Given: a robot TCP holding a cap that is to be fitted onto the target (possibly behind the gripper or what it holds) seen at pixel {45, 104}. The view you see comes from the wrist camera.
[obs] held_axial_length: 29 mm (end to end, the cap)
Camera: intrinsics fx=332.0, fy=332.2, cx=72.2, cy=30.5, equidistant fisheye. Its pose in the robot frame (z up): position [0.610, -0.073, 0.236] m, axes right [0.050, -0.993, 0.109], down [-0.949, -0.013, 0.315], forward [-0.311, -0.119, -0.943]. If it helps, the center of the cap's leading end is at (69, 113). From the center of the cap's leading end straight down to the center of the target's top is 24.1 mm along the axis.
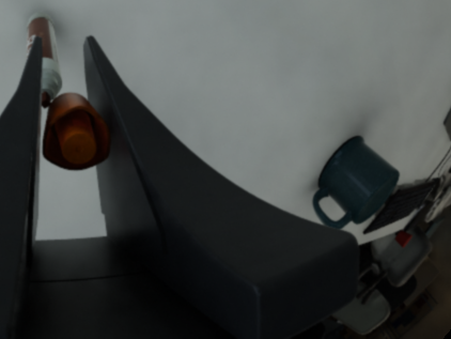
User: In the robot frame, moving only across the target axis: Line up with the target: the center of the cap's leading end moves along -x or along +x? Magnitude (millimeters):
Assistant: 11 mm -x
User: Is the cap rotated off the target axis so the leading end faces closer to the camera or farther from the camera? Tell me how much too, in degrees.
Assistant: 14° farther
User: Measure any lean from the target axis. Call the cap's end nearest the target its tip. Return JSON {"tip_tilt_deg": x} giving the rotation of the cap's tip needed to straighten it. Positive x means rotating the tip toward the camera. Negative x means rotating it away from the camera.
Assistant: {"tip_tilt_deg": 14}
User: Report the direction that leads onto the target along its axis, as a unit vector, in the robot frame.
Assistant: [0.00, 0.00, -1.00]
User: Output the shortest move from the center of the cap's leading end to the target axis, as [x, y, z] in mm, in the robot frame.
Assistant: [-10.7, 7.2, 0.0]
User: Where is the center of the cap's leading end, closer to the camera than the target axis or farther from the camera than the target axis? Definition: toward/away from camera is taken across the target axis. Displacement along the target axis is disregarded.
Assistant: closer
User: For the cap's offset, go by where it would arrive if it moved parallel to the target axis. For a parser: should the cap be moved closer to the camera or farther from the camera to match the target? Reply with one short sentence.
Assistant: It should be moved farther from the camera.
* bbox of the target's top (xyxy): [39, 99, 51, 109]
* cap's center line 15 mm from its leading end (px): (74, 129)
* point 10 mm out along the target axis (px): (46, 117)
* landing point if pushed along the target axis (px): (63, 81)
